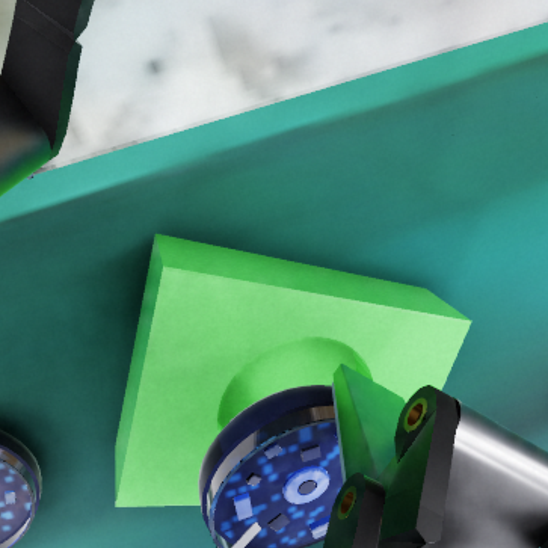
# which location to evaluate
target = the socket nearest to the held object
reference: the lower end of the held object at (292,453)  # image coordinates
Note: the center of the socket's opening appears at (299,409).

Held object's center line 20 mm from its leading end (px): (312,498)
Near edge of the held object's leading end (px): (260,395)
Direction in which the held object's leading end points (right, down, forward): [-0.35, -0.51, 0.79]
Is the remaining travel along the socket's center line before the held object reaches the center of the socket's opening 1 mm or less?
No
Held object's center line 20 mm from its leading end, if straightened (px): (311,494)
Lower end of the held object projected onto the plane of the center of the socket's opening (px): (267,400)
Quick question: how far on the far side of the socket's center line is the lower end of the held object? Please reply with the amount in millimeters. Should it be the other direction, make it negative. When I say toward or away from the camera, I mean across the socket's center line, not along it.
-11.6
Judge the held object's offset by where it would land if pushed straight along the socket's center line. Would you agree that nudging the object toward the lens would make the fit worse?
Yes
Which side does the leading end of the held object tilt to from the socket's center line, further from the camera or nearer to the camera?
Nearer
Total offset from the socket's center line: 15.1 mm
